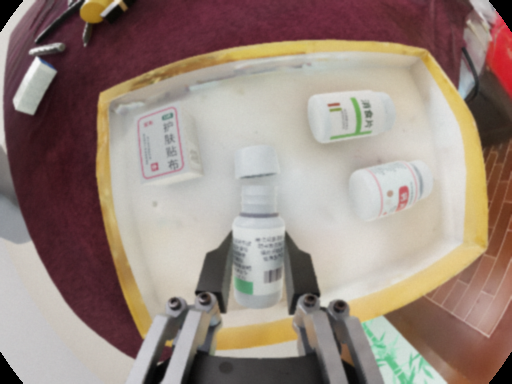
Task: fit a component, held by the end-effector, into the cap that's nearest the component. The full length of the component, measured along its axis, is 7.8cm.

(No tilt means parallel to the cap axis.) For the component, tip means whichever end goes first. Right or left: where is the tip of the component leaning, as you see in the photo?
right
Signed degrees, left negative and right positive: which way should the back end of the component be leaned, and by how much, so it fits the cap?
+7°
